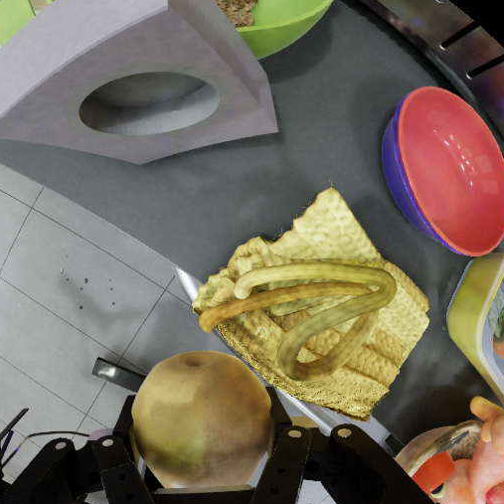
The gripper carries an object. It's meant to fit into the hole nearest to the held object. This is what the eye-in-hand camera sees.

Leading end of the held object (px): x=195, y=359
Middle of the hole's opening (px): x=149, y=108
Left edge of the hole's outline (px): x=80, y=121
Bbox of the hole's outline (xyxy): [78, 71, 219, 135]
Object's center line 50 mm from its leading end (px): x=204, y=452
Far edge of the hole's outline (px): x=154, y=133
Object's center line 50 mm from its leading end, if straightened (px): x=204, y=453
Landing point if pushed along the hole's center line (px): x=164, y=93
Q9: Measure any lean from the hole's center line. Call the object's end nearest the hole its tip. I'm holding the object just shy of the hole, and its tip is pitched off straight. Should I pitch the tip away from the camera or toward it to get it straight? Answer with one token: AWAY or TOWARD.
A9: AWAY
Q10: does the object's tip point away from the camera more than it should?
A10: no
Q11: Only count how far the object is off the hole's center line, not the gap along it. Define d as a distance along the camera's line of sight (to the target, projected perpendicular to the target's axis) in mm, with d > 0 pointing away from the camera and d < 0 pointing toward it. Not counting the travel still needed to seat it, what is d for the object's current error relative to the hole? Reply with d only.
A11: -13.5
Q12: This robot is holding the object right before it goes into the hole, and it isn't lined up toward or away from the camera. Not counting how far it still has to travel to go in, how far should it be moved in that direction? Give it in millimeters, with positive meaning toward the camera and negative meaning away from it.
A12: -13.5 mm
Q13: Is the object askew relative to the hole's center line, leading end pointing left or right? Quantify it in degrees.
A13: 0°
